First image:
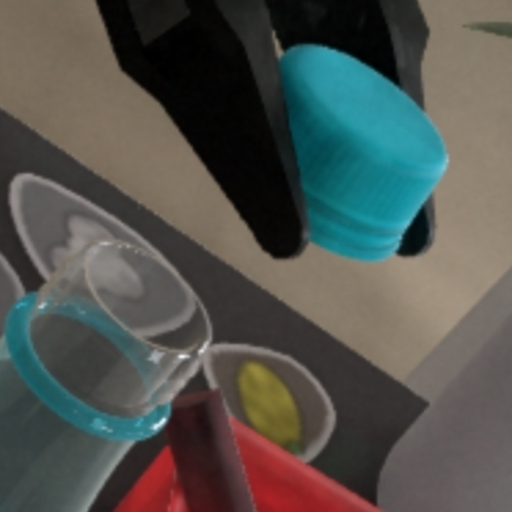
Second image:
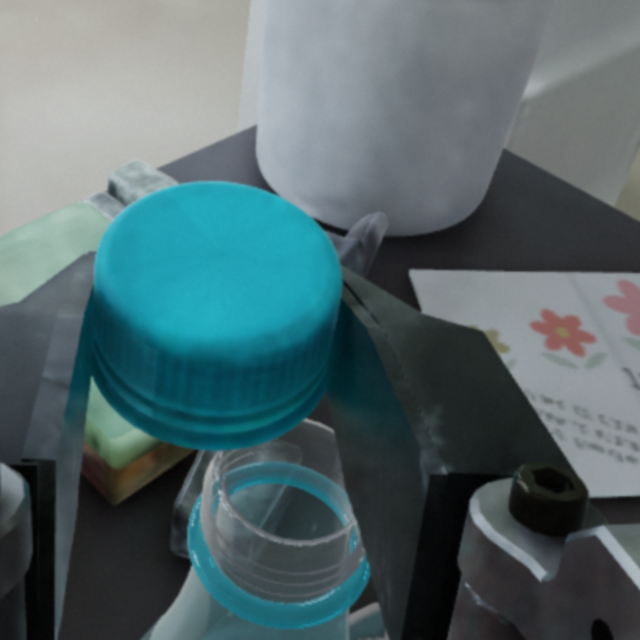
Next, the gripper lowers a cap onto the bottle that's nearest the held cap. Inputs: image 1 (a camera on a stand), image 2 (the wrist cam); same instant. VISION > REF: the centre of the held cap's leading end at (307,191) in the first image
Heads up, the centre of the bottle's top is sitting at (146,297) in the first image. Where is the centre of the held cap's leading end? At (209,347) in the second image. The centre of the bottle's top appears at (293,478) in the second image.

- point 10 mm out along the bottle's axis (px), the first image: (183,253)
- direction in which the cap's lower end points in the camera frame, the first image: [-0.56, 0.71, 0.42]
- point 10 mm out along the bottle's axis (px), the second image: (302,435)
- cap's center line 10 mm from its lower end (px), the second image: (215,296)
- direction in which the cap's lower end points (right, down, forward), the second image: [-0.06, 0.71, 0.70]
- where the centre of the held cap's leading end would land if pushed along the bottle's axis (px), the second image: (196,468)
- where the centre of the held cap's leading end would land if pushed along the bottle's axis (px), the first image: (211,302)
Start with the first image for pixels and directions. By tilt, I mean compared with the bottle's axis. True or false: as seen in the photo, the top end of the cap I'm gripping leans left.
True
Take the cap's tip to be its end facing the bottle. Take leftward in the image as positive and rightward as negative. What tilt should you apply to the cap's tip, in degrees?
4.4°
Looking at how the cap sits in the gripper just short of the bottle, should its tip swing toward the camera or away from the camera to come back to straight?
Its tip should swing 2.7° away from the camera.
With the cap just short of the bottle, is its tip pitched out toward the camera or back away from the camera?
Out toward the camera
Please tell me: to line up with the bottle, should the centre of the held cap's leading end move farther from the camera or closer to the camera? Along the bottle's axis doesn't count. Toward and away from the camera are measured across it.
closer
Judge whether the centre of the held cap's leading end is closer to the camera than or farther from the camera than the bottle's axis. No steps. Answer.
farther
